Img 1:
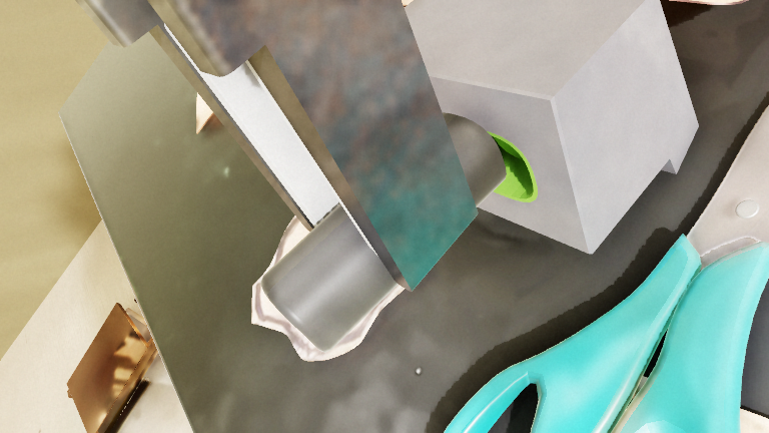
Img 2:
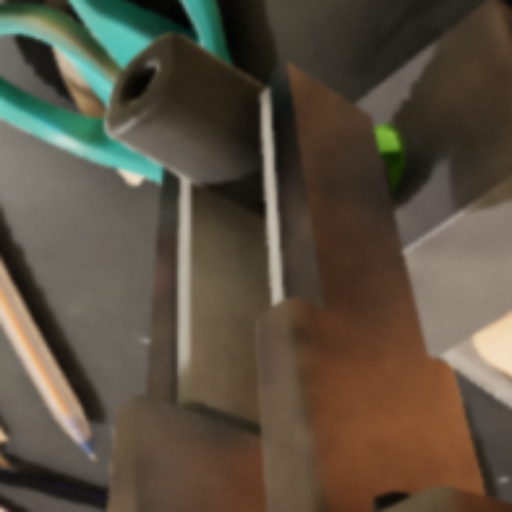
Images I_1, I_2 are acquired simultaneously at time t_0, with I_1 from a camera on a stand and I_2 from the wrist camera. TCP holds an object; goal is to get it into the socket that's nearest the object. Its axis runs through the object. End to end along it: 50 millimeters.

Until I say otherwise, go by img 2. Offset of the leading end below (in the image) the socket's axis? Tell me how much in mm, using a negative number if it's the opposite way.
5.0

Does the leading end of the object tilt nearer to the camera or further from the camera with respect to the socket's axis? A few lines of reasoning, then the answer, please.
If it were straight, the object would be seen about 53° from end-on
It's seen about 51° from end-on
Its tail end leans 53 - 51 = 2° nearer to the camera, so its leading end points further from the camera
Answer: further

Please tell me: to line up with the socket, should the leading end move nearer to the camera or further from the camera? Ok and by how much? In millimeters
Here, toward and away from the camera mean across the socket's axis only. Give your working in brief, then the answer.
Img 2: leading end at (352,204), socket at (360,178)
Img 1: leading end at (469,146), socket at (493,164)
Let g be the gap along the axis, d the offset away from img 2's camera, and s the offset downward in img 2
s ≈ 5.0 mm
In img 2 it looks -1.3 mm out along the axis: 0.8 g + 0.6 d - 0.01 s = -1.3
In img 1 it looks -6.0 mm across the axis (right is positive): 0.98 d + 0.21 s = -6.0
Solving: g = 3.8 mm, d = -7.2 mm
Answer: 7.2 mm further

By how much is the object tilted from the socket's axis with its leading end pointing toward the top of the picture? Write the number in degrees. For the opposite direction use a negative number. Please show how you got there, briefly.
Leading end at (352,204)
30 mm back along its center line: (229,132)
If it were straight, that would be at (228,129)
The difference has a component of 2.2 px toward the bottom of the picture
At about 5.98 px/mm, that's 2.2 / 5.98 = 0.4 mm
Its tail end leans asin(0.4 / 30) = 1° that way, so its leading end points toward the top of the picture
Answer: 1

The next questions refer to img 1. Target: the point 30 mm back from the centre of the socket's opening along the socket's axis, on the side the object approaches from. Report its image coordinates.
(400,263)

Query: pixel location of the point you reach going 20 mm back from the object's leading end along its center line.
(402,211)

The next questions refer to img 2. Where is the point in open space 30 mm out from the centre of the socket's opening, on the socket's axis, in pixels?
(243,104)

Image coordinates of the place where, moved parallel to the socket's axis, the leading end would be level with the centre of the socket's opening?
(366,213)

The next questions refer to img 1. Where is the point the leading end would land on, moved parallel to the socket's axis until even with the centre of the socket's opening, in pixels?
(481,134)

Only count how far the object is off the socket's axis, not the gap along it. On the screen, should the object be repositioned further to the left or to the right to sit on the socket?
It should be repositioned further to the right.

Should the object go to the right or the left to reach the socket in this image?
The right

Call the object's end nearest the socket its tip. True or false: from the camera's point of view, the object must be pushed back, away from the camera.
True

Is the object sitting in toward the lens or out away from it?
in
